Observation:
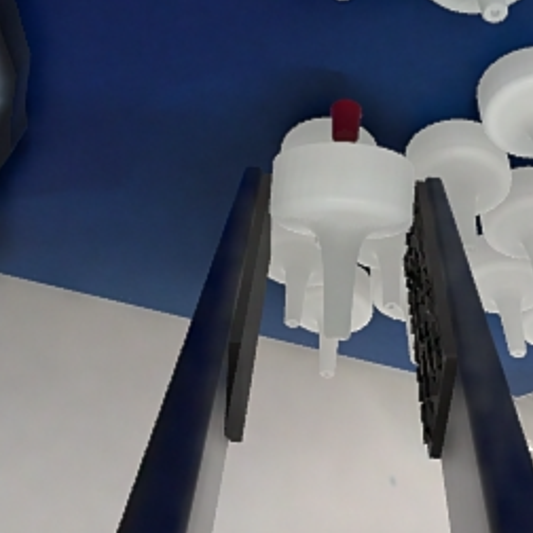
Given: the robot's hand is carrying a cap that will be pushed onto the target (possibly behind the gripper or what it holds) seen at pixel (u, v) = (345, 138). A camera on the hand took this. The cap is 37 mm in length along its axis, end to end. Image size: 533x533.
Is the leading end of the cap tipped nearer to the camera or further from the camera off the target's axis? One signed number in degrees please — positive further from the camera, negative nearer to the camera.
-25

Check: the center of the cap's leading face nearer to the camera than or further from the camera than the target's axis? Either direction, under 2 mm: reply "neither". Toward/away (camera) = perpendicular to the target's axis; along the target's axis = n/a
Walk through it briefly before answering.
Leading end at [343, 166], target at [345, 138]
Gap along the axis ≈ 9.6 mm
Pushed straight on, it lands at [344, 137]
Its miss has a component of 0.5 px nearer to the camera
Scale that way ≈ 2.91 px/mm
Offset = 0.5 / 2.91 = 0.2 mm
Final answer: neither

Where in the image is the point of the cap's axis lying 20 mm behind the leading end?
[339, 253]

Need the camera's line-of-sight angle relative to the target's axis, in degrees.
44

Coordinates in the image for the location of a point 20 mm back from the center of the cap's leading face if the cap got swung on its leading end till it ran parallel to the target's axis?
[340, 236]

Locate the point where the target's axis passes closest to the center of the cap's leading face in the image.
[343, 166]
